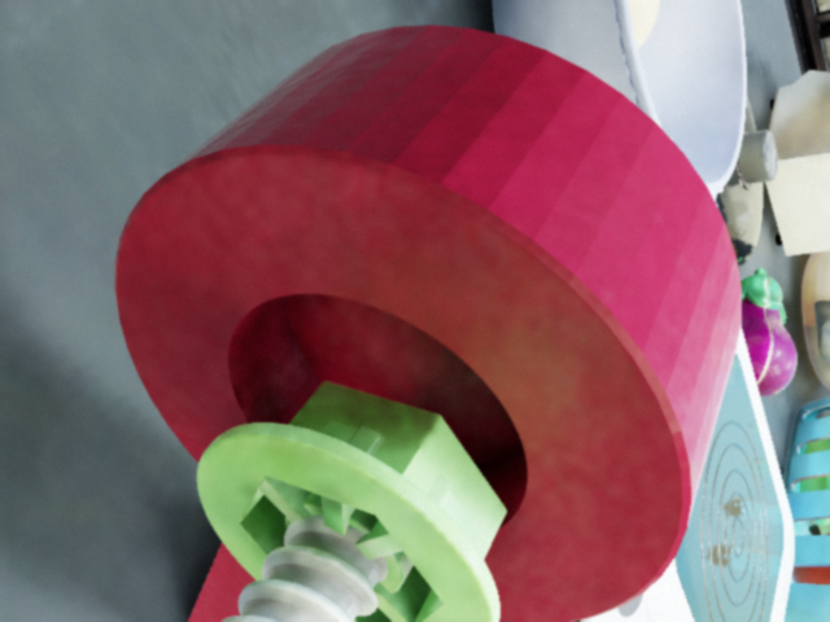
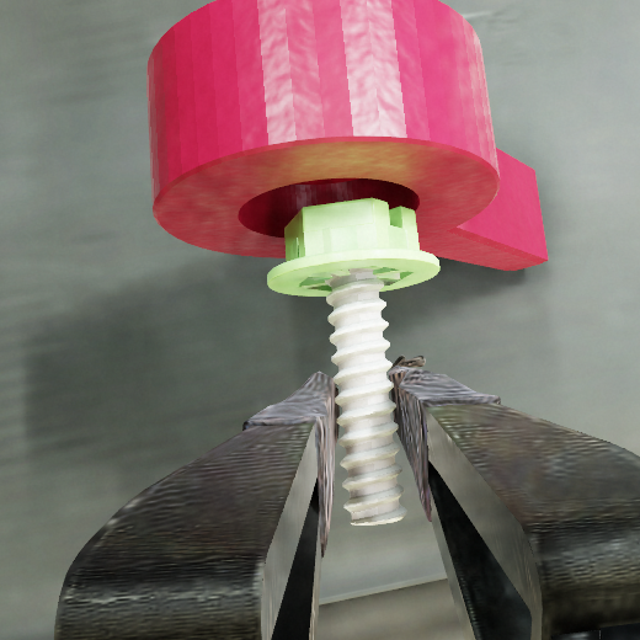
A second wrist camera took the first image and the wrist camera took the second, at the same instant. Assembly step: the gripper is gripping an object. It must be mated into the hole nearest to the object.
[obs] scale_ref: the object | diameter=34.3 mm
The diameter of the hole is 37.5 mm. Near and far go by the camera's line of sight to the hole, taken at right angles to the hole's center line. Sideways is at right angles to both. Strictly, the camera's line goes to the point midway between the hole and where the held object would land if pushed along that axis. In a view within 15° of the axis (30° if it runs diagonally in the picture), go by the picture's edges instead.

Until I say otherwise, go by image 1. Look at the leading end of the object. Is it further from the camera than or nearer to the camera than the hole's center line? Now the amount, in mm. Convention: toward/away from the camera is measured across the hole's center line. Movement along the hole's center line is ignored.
0.1 mm further
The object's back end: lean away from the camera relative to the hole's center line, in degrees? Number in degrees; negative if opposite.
+1
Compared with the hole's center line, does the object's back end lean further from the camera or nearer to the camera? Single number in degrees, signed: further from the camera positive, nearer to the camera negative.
+1
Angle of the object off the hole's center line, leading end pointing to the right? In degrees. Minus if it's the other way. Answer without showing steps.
+1
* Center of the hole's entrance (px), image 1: (369, 428)
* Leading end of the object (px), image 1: (395, 469)
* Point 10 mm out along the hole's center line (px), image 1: (325, 494)
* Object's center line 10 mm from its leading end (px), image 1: (349, 539)
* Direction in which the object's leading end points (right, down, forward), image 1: [0.45, -0.60, 0.66]
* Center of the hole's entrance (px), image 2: (329, 212)
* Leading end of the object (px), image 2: (348, 218)
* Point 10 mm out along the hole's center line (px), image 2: (334, 258)
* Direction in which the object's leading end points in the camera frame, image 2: [-0.09, -0.98, 0.15]
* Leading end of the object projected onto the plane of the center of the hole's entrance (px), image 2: (347, 205)
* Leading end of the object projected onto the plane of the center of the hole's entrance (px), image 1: (405, 452)
